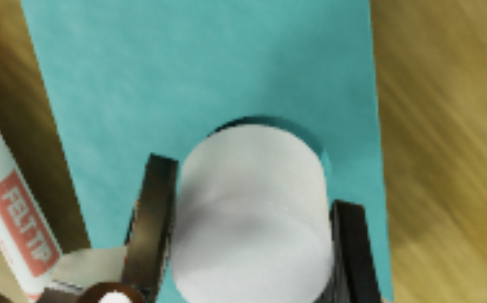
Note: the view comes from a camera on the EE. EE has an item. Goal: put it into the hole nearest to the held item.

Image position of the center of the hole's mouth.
(261, 174)
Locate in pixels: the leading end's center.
(252, 186)
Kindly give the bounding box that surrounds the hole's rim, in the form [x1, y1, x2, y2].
[192, 115, 329, 228]
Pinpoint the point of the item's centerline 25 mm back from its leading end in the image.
(251, 265)
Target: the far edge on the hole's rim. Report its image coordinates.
(260, 228)
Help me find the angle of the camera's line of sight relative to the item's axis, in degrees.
38 deg
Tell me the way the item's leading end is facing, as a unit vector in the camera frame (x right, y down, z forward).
[-0.02, -0.39, 0.92]
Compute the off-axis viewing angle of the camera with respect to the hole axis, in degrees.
37 deg
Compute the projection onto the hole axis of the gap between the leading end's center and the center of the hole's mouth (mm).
17 mm
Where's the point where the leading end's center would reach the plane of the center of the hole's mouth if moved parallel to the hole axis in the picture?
(253, 142)
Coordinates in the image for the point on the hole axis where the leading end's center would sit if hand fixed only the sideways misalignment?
(261, 219)
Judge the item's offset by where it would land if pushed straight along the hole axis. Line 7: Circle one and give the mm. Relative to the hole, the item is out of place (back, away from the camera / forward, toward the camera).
Forward, toward the camera, 10 mm
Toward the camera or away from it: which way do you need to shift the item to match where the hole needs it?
Away
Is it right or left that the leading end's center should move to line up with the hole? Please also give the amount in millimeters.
Right, 2 mm
